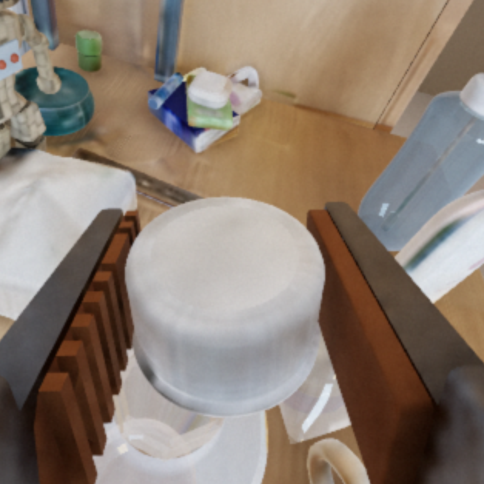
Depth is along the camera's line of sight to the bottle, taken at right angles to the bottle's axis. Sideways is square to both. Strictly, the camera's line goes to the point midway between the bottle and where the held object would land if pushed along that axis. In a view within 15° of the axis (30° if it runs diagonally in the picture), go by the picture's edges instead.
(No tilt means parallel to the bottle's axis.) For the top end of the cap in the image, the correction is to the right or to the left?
right

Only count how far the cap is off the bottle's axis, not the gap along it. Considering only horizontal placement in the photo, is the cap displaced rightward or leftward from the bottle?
It's displaced rightward.

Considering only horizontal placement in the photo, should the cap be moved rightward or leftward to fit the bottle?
It should be moved leftward.

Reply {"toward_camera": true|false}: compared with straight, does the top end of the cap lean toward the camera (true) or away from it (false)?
{"toward_camera": false}

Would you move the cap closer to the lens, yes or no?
Yes
